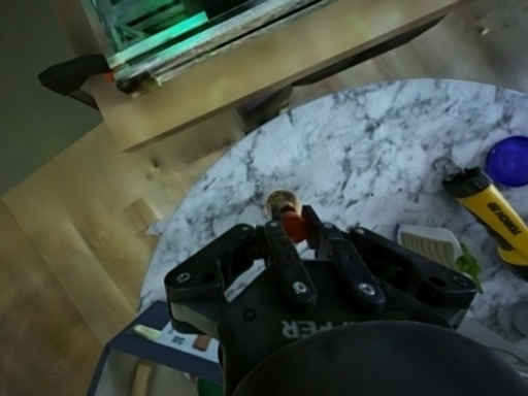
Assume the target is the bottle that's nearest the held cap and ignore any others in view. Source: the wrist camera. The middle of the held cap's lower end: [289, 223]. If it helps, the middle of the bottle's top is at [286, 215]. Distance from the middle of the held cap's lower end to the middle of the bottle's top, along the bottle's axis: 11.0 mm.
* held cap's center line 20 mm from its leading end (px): [294, 232]
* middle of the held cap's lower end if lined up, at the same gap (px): [287, 217]
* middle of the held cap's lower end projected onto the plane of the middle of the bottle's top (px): [288, 221]
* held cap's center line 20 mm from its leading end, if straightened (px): [292, 228]
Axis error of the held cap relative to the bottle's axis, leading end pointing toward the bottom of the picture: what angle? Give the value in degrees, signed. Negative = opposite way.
-9
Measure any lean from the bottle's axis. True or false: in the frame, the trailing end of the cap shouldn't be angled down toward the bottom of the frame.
True
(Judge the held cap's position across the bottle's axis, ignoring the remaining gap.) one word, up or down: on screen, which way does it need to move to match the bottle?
up
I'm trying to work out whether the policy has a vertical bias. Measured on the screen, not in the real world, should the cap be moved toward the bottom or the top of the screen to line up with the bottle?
Top
